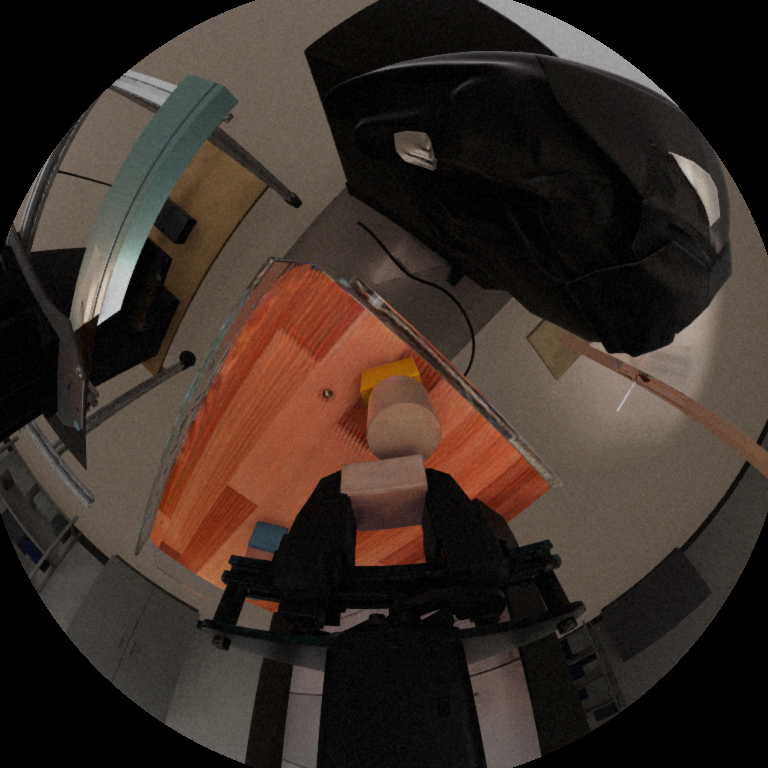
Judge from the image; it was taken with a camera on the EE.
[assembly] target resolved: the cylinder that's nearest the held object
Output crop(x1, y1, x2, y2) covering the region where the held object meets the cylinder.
crop(270, 290, 500, 520)
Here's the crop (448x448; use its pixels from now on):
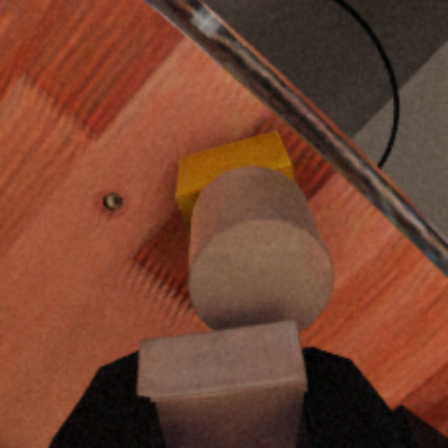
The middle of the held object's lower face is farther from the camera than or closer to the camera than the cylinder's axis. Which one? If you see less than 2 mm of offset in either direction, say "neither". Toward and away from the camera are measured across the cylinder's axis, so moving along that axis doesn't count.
farther
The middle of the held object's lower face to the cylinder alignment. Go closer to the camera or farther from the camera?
closer
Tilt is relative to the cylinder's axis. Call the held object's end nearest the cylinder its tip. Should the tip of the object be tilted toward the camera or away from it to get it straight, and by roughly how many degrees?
Away from the camera, 12.1°
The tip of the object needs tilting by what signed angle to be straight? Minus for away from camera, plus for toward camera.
-12.1°
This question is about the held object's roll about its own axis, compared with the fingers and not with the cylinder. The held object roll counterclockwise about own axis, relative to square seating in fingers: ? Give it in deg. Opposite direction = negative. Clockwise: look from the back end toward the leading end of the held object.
6.3
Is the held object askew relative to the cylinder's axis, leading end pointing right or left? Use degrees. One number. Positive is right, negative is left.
0.0
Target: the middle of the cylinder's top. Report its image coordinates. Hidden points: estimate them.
(262, 286)
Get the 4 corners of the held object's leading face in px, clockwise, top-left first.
(138, 336), (296, 316), (302, 401), (171, 417)
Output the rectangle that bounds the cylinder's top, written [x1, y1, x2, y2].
[188, 220, 335, 344]
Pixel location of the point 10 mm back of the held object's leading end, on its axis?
(229, 413)
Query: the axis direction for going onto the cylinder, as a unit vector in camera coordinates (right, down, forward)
[-0.03, -0.36, 0.93]
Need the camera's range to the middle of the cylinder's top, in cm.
10.7 cm
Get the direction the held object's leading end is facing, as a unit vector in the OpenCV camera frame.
[-0.05, -0.55, 0.83]
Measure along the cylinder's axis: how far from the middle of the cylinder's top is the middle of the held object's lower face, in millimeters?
4 mm
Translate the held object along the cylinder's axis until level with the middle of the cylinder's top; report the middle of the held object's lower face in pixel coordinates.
(226, 359)
